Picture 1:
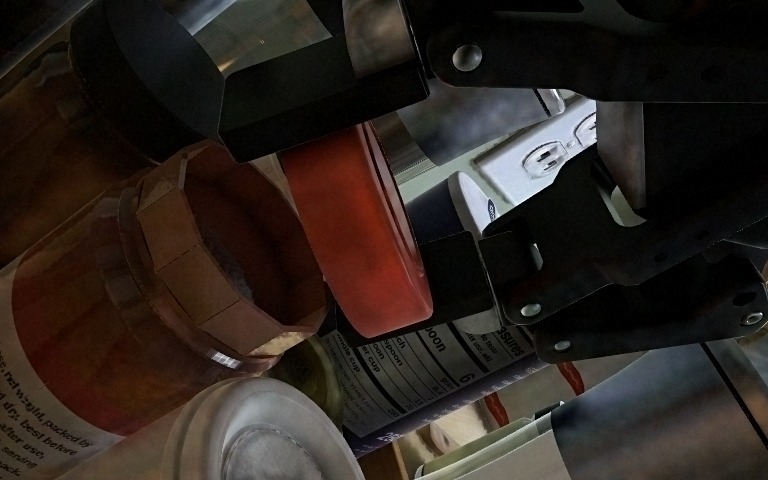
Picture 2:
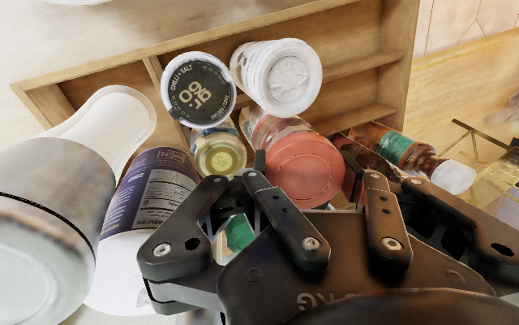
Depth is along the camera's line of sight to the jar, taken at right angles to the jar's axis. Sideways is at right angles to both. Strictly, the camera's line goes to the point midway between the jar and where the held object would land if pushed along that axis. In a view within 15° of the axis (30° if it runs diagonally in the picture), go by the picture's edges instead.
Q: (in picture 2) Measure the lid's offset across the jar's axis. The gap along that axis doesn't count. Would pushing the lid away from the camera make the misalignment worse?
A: No

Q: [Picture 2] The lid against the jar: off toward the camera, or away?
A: toward the camera

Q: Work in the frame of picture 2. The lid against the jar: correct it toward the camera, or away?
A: away

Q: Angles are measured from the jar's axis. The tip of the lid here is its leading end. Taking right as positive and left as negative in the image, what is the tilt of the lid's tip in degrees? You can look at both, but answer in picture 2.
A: 11°

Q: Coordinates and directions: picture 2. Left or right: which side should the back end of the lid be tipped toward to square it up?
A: Right

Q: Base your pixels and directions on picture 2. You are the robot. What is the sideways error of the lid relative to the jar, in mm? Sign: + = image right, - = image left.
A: -3.3 mm
